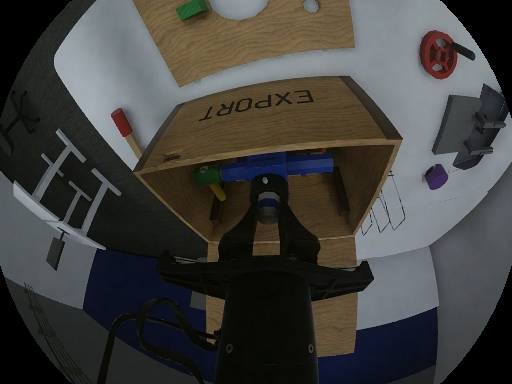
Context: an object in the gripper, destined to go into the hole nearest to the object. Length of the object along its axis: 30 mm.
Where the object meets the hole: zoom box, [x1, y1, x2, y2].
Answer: [220, 140, 320, 240]
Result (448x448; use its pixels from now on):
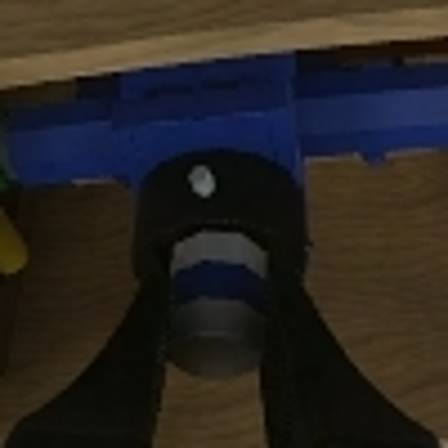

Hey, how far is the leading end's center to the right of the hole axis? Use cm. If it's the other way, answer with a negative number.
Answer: -0.03

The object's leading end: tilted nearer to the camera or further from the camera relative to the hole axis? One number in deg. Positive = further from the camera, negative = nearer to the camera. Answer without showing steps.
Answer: 0

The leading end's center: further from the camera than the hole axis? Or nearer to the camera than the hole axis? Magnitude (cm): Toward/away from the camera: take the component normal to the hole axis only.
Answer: nearer, 1.05 cm

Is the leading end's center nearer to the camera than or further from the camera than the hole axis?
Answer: nearer

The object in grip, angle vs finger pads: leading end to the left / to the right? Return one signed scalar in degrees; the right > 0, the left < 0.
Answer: 0
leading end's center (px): [218, 252]
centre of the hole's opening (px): [218, 273]
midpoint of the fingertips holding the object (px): [216, 313]
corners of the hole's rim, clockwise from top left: [151, 244], [266, 235], [279, 299], [177, 306]
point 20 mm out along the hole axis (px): [216, 342]
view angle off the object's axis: 55°
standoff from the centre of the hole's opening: 0.07 cm
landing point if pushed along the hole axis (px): [218, 250]
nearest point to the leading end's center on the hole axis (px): [218, 275]
